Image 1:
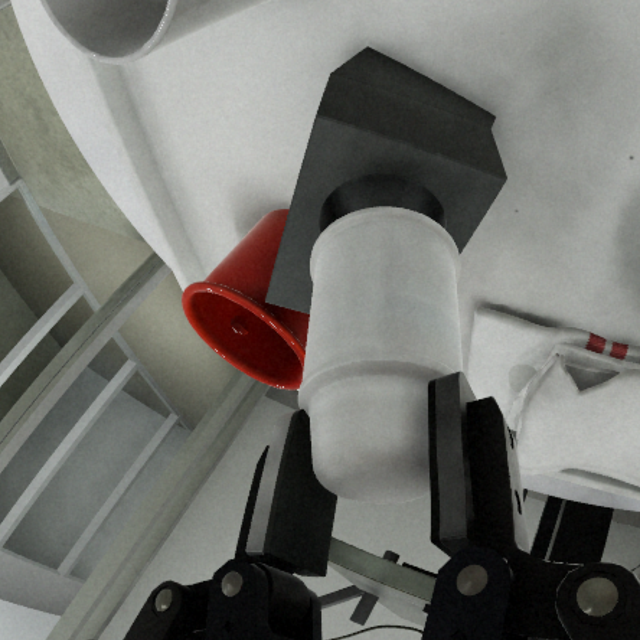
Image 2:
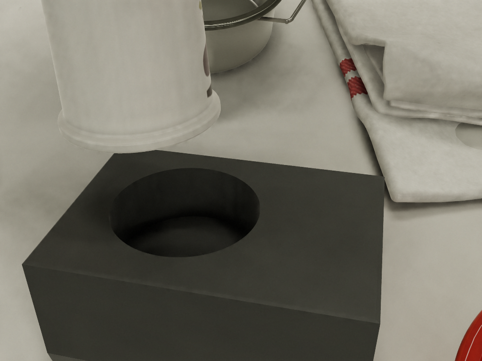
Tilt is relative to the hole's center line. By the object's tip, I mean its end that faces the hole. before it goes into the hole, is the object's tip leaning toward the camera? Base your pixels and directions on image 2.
yes
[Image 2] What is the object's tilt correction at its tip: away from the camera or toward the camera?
The tip needs 2° away from the camera.
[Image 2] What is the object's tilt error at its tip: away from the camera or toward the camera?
The tip is off by 2° toward the camera.
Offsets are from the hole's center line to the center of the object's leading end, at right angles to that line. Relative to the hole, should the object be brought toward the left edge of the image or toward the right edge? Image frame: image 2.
It should be brought toward the right edge.
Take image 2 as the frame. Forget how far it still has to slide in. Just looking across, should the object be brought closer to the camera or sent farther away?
closer
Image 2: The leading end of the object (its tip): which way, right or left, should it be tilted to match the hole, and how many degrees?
Left, 3°
